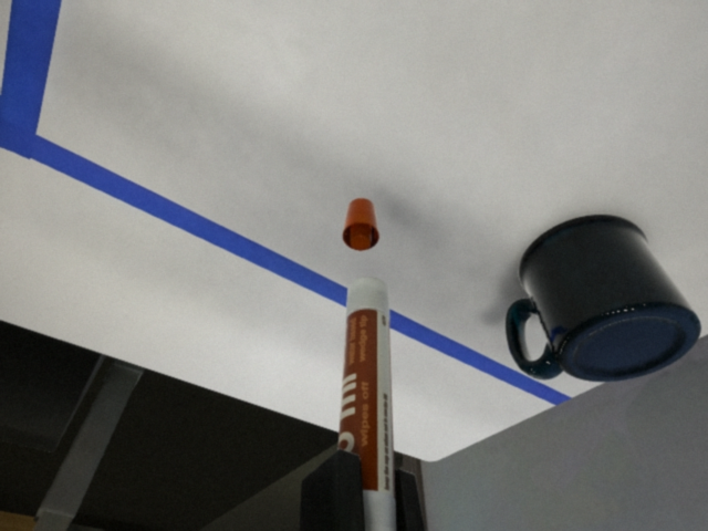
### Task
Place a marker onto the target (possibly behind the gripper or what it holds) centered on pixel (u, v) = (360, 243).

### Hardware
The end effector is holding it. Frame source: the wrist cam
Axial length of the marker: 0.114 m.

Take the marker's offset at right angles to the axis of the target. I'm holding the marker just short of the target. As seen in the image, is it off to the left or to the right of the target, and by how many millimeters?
To the right, 3.6 mm
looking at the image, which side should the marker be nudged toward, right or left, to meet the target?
left
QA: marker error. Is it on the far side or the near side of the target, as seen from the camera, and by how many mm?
Near side, 2.2 mm
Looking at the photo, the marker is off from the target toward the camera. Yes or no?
Yes
